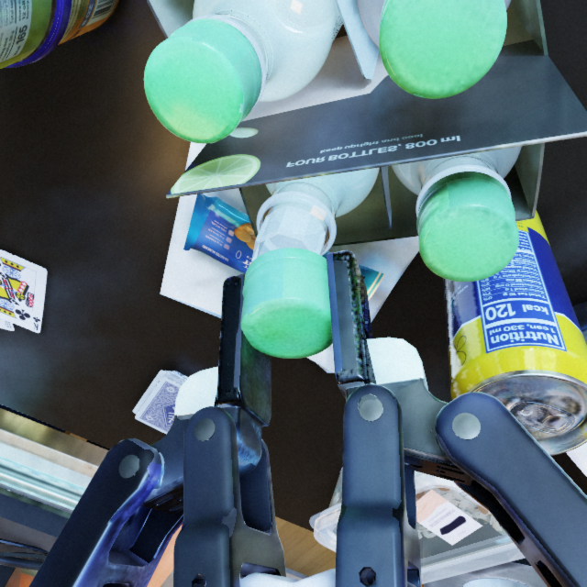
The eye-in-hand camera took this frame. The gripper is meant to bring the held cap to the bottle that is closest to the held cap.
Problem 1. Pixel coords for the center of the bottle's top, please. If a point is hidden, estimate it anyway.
[284, 259]

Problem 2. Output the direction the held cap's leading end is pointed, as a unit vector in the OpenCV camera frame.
[0.02, -0.74, 0.67]

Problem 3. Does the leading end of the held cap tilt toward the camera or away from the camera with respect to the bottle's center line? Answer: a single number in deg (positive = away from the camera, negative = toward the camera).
-5.1

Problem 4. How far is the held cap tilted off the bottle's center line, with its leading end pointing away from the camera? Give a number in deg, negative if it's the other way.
-5.1

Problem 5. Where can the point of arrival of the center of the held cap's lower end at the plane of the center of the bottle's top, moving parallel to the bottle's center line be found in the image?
[299, 256]

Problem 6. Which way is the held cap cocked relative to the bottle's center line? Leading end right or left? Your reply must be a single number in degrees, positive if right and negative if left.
-11.1

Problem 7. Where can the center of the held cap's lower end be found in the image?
[291, 282]

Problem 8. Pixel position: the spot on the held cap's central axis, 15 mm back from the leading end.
[289, 324]

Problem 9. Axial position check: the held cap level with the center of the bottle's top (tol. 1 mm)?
no

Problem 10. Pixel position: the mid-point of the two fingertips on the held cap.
[295, 282]

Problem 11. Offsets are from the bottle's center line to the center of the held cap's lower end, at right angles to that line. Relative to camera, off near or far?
Near

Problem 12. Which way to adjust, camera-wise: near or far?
Far.

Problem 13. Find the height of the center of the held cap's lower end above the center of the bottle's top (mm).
12.2 mm
